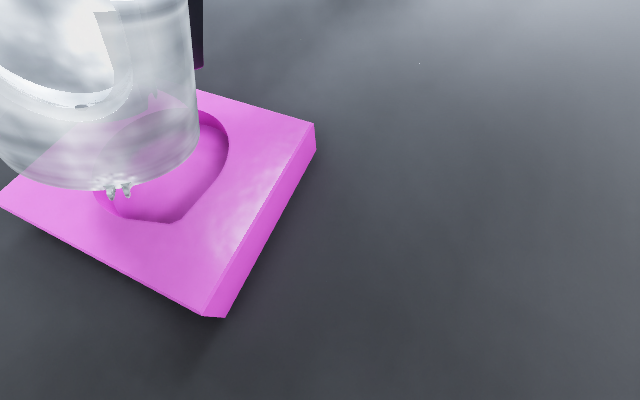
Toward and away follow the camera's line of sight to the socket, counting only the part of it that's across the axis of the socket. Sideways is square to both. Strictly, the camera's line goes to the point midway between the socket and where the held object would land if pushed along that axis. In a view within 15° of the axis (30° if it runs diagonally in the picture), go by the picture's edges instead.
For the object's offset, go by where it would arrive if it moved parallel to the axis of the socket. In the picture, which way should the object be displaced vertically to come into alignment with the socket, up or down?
Up

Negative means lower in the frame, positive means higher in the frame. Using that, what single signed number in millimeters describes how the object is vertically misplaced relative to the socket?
-5 mm

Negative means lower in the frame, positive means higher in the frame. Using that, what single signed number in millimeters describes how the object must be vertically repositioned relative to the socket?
+5 mm

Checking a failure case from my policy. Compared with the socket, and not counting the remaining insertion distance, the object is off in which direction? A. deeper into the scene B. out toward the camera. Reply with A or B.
A

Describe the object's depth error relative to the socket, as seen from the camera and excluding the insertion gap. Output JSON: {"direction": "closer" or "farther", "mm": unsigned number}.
{"direction": "farther", "mm": 1}

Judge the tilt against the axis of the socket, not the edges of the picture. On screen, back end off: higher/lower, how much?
Higher, 20°

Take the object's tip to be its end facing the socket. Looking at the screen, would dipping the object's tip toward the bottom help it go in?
No

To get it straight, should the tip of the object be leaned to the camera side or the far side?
Lean it 10° to the camera side.

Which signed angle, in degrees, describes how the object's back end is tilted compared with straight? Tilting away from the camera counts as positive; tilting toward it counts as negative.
-10°

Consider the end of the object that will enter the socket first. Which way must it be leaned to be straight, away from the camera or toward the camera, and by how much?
Toward the camera, 10°
